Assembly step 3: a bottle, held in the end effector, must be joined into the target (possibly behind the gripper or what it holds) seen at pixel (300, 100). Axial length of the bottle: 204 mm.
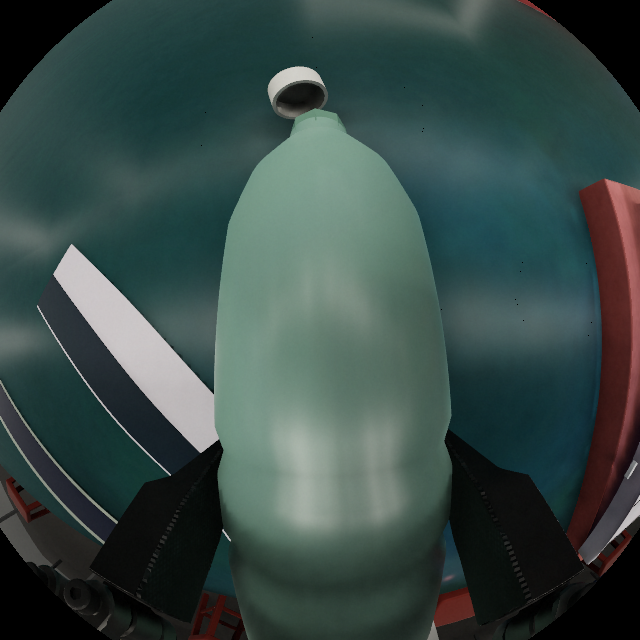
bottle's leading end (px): [318, 130]
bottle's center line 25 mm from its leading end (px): [320, 163]
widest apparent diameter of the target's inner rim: 50 px
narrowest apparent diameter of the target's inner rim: 32 px
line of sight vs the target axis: 43.4 degrees
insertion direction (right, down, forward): [-0.27, -0.96, 0.00]
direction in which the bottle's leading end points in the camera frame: [-0.04, -0.96, 0.28]
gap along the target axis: 31.6 mm
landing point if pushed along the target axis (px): [301, 91]

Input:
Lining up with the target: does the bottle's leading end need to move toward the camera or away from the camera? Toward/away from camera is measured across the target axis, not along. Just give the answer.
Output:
away

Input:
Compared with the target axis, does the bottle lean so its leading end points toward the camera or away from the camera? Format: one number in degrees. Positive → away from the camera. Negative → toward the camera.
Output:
19.1

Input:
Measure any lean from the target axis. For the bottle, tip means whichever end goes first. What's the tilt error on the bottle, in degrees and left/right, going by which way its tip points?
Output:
9.2° right
